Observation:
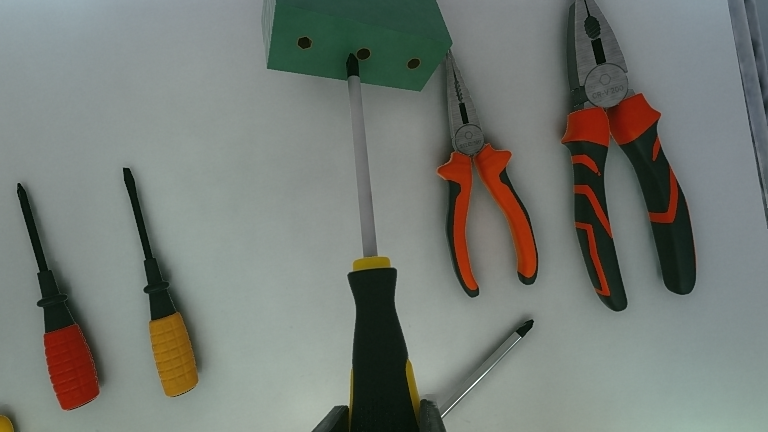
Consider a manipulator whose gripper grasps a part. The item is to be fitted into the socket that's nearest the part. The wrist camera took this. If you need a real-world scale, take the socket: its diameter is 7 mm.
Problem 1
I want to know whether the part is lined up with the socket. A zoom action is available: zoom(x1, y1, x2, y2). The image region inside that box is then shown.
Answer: zoom(300, 20, 400, 120)
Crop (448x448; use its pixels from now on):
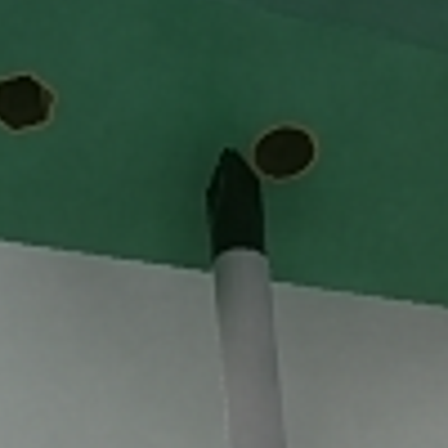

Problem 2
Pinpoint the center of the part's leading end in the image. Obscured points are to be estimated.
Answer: (229, 153)

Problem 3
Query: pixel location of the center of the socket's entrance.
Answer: (284, 153)

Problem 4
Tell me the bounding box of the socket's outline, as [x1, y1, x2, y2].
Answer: [254, 127, 313, 177]

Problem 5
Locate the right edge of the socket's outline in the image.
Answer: (313, 144)

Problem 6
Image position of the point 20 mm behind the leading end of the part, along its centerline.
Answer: (245, 311)

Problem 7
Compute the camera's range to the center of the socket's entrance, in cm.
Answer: 19.0 cm

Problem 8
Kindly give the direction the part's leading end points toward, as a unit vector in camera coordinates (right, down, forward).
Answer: [-0.10, -0.97, 0.23]

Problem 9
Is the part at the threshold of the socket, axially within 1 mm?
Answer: yes

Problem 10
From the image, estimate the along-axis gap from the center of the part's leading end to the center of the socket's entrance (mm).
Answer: 1

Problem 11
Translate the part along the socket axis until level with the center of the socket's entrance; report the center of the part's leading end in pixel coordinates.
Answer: (228, 149)

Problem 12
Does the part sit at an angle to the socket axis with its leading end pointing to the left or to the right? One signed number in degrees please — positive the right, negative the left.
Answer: 7

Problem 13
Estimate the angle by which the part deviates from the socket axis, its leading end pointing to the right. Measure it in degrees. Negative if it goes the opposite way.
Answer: 7

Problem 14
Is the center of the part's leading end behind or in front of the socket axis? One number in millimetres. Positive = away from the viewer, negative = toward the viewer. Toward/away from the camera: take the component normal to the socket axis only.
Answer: -3

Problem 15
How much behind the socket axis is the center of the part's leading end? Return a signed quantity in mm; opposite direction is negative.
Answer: -3

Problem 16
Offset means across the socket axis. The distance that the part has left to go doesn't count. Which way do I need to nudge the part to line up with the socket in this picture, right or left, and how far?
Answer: Right, 6 mm

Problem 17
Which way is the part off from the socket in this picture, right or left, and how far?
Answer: Left, 6 mm

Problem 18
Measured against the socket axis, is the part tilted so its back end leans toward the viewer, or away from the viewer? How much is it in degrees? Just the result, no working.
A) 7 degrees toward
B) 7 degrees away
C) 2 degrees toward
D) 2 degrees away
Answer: B

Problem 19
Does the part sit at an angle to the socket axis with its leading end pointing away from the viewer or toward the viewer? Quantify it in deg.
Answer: 7 degrees toward
